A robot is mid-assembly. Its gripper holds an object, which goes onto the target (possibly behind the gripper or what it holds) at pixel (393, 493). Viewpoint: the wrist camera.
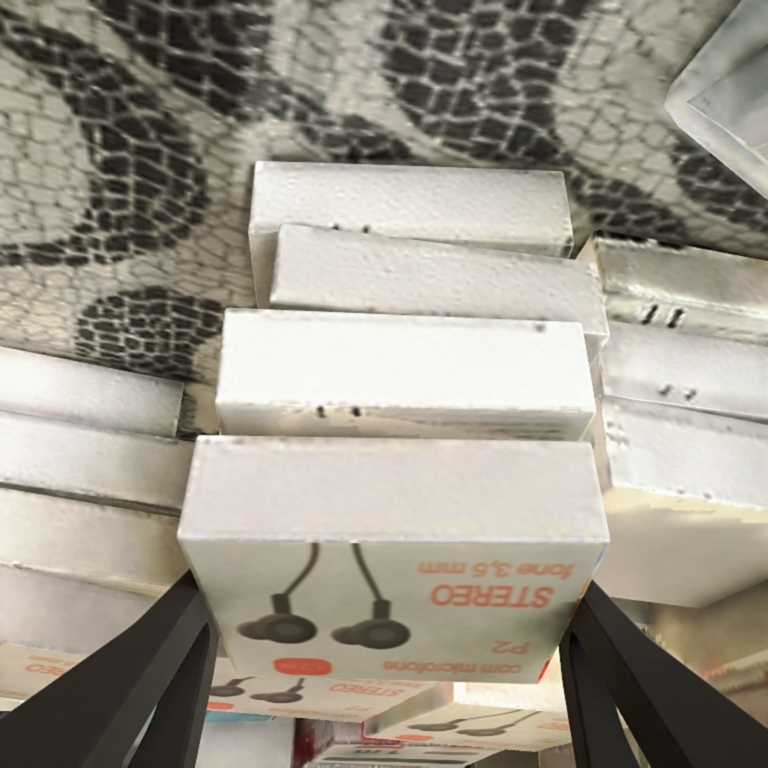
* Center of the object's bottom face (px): (390, 528)
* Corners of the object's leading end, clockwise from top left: (194, 429), (591, 438), (532, 600), (246, 593)
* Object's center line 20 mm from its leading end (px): (388, 614)
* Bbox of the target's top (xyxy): [213, 402, 596, 556]
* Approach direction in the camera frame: [0.00, -0.84, 0.54]
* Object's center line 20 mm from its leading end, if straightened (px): (390, 617)
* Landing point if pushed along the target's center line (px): (390, 491)
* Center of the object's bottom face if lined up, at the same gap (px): (393, 530)
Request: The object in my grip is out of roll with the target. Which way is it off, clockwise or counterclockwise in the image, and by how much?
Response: Counterclockwise, by 3°.
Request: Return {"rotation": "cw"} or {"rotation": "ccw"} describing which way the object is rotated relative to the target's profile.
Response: {"rotation": "ccw"}
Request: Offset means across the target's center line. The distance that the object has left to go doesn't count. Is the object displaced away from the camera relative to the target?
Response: No
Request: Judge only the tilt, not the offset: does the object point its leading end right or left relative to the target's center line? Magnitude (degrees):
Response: Right, 1°
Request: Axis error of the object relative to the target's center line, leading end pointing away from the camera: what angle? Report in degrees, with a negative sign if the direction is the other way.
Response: 6
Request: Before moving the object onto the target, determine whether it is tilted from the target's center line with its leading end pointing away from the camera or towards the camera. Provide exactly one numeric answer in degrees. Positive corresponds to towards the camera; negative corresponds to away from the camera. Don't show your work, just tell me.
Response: -6
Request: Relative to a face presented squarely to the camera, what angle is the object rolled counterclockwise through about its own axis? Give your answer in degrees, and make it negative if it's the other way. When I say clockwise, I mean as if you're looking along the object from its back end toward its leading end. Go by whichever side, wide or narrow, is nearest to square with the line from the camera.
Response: 0
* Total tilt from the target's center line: 6°
